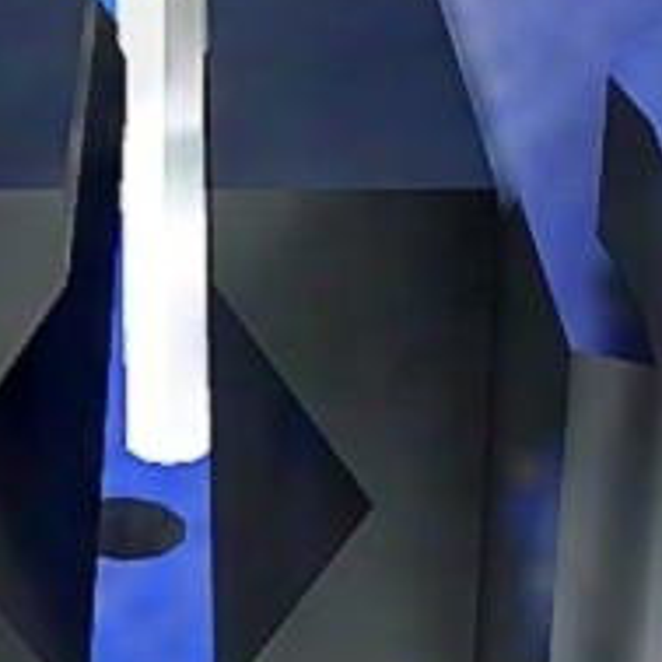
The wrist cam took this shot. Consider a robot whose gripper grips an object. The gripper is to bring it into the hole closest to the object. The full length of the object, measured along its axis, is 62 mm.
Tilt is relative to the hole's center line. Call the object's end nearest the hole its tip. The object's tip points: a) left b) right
b

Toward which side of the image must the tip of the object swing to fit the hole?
Left

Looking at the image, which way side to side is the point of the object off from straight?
Right

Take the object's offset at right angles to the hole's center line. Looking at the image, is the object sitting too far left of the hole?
No

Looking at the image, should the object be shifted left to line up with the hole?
Yes

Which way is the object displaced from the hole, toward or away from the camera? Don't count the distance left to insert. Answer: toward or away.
toward

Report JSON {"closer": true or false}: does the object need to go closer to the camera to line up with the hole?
{"closer": false}
